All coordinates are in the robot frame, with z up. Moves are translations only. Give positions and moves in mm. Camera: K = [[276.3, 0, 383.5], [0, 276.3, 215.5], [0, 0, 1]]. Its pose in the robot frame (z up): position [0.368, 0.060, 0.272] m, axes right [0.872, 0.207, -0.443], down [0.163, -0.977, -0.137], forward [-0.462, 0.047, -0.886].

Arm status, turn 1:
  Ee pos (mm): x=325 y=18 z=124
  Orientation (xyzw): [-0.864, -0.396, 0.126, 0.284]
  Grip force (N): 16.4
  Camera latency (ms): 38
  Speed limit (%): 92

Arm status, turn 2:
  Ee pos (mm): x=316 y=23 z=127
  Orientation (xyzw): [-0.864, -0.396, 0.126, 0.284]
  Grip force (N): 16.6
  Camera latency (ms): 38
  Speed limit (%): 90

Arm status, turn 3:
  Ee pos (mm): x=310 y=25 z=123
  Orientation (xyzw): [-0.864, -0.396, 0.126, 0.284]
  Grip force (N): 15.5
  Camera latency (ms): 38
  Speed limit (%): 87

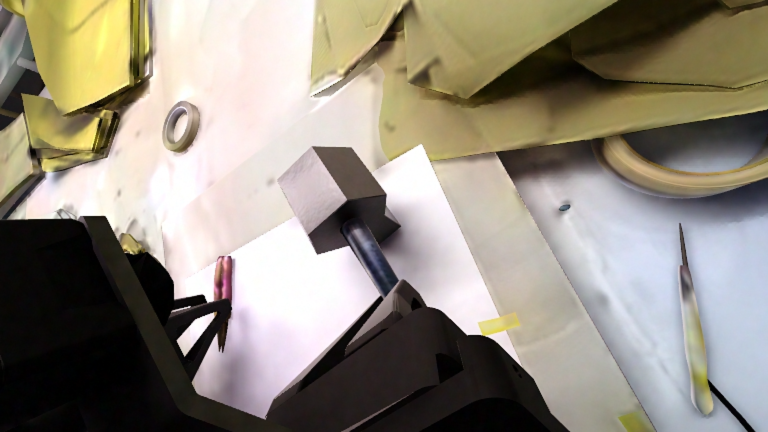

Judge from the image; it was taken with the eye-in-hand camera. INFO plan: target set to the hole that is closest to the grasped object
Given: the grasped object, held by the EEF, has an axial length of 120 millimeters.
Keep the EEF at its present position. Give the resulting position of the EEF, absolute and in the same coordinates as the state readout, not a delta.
x=310 y=25 z=123
